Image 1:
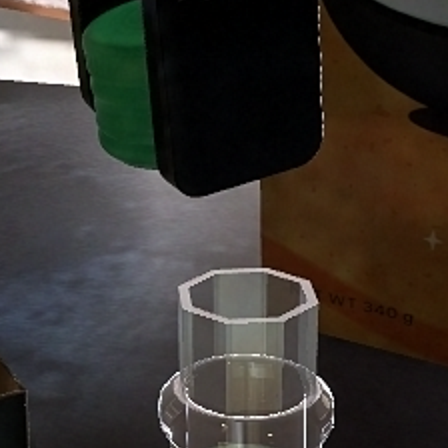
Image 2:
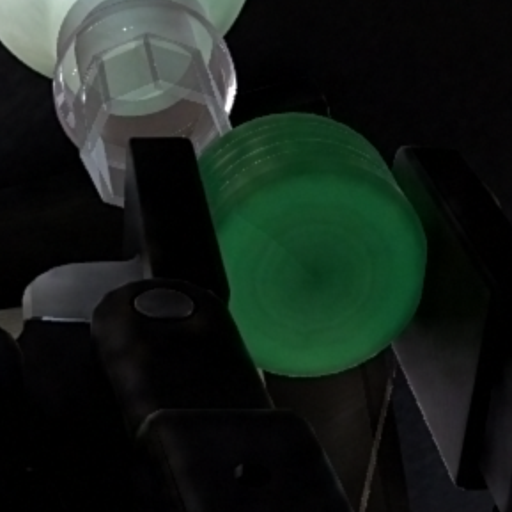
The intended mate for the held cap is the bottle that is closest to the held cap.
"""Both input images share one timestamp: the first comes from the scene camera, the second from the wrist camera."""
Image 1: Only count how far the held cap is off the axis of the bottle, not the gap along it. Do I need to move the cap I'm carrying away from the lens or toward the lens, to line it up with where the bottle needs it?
I need to move it toward the lens.
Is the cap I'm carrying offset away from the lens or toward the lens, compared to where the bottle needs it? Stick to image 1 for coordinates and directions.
It's offset away from the lens.
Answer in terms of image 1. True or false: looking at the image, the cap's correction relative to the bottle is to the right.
True
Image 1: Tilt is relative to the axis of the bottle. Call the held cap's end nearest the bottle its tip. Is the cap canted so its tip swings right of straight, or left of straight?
Right
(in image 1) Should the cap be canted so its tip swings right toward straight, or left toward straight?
Left
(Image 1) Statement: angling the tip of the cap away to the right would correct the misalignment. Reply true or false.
false
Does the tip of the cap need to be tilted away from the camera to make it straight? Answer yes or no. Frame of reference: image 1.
no
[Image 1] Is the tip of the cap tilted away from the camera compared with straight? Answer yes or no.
yes
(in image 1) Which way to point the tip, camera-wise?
Toward the camera.
